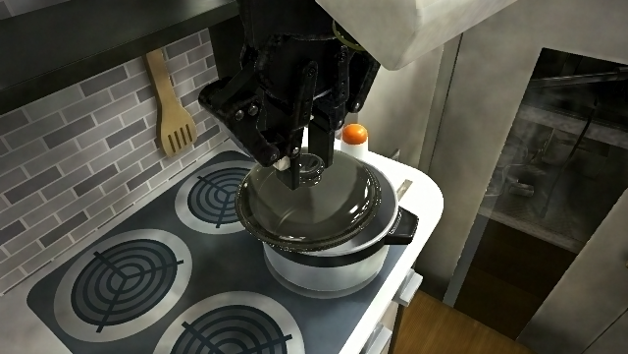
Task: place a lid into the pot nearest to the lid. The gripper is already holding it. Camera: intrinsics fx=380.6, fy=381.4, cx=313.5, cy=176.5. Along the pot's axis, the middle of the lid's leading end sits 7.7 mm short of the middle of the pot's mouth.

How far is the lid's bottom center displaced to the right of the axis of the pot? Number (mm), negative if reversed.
-15.0

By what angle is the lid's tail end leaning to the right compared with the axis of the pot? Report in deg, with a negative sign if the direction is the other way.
-2

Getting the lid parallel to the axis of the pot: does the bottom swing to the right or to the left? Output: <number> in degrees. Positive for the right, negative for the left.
-2

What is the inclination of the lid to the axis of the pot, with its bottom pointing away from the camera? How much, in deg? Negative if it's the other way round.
-1

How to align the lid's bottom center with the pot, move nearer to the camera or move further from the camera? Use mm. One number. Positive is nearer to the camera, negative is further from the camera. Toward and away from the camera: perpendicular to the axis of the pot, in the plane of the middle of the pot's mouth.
-11.8

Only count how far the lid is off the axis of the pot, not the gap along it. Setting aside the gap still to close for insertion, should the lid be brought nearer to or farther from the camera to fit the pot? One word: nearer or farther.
farther
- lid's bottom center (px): (308, 200)
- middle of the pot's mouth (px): (325, 196)
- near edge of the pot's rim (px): (328, 251)
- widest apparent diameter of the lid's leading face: 133 px
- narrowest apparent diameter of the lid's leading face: 92 px
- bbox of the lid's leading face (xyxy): [242, 160, 374, 252]
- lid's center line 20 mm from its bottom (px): (306, 182)
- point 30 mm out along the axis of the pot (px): (325, 170)
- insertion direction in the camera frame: [0.03, 0.75, 0.66]
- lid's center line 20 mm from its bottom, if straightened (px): (307, 182)
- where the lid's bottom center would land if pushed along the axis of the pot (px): (308, 206)
